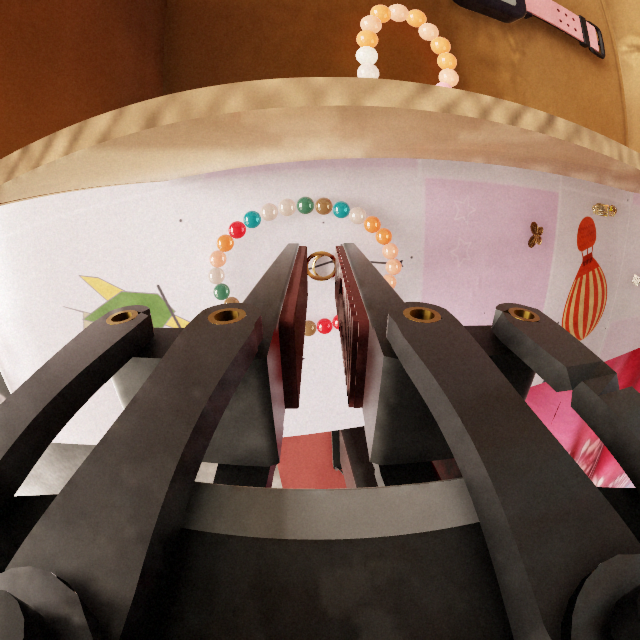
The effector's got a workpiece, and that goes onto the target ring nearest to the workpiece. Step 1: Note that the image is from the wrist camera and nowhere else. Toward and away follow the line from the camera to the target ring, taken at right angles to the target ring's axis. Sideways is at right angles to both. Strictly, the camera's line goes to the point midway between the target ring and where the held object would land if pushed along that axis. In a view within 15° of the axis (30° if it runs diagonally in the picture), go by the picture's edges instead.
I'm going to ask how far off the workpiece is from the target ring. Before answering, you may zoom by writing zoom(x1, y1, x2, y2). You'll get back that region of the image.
zoom(260, 220, 360, 320)
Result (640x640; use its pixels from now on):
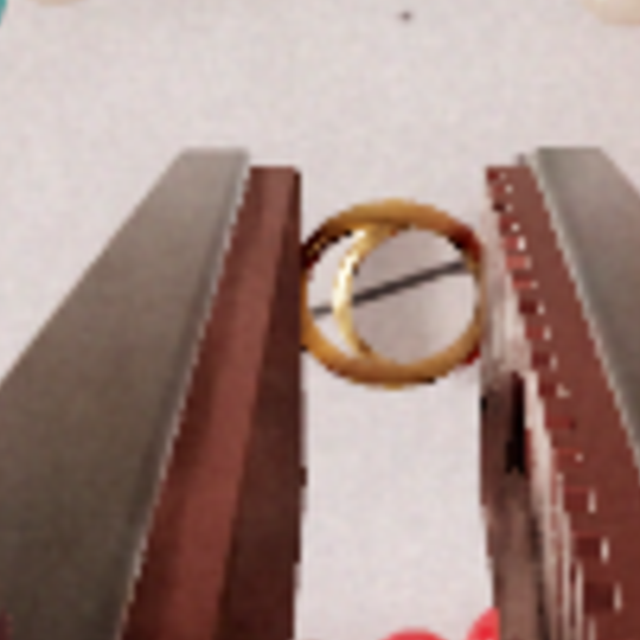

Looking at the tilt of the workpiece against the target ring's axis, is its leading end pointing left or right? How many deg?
Hard to tell from this view: somewhere between 11 deg left and 18 deg right. A closer look or another angle would help.

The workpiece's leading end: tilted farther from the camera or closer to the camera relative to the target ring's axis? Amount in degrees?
Hard to tell from this view: somewhere between 24 deg closer and 6 deg farther. A closer look or another angle would help.

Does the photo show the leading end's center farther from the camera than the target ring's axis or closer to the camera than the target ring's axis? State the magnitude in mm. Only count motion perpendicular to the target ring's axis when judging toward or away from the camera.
7.6 mm closer

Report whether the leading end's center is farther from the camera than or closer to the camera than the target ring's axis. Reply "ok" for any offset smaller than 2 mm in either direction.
closer

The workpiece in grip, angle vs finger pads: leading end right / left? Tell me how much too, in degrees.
Can't tell exactly from this view: probably between 17 deg left and 21 deg right. A closer look or another angle would help.

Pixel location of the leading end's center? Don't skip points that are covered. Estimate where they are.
(397, 284)

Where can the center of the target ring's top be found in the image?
(418, 296)

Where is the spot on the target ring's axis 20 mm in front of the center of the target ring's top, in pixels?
(466, 376)

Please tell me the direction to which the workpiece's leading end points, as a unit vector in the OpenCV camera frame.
[-0.01, -0.63, 0.78]

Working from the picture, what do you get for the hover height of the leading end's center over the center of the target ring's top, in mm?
20.9

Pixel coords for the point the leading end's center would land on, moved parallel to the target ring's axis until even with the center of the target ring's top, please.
(355, 212)

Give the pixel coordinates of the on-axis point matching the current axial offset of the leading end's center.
(468, 380)

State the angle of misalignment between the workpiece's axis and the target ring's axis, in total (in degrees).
16
